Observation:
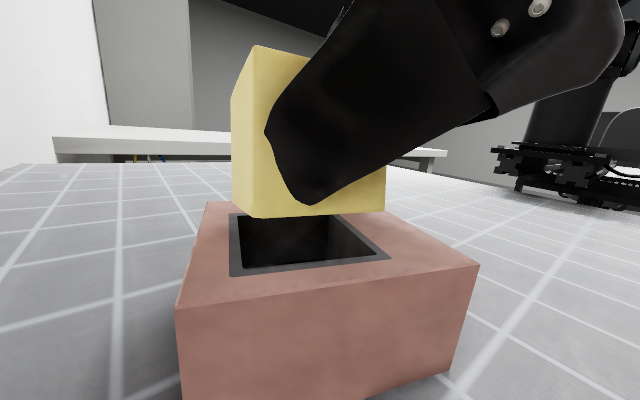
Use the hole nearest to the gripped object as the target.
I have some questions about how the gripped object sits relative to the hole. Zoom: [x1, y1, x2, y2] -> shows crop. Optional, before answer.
[150, 70, 460, 380]
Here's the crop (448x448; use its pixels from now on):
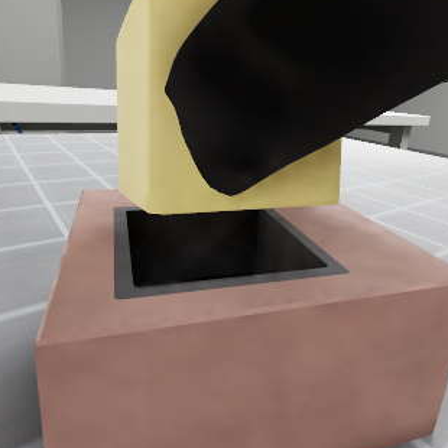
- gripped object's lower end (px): x=217, y=198
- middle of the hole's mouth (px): x=214, y=235
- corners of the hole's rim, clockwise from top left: x=126, y=210, x=260, y=205, x=329, y=267, x=130, y=288
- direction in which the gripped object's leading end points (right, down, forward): [-0.01, 1.00, 0.09]
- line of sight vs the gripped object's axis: 83°
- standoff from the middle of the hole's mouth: 9 mm
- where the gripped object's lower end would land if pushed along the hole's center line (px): x=214, y=238
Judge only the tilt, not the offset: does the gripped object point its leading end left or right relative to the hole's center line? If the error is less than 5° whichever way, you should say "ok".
ok
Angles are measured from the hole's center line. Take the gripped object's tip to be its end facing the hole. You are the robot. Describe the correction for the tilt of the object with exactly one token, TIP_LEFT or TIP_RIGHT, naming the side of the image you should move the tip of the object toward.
TIP_LEFT
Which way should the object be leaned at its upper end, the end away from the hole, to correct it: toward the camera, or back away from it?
Toward the camera
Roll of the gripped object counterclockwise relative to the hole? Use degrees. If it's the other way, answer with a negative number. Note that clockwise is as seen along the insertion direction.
6
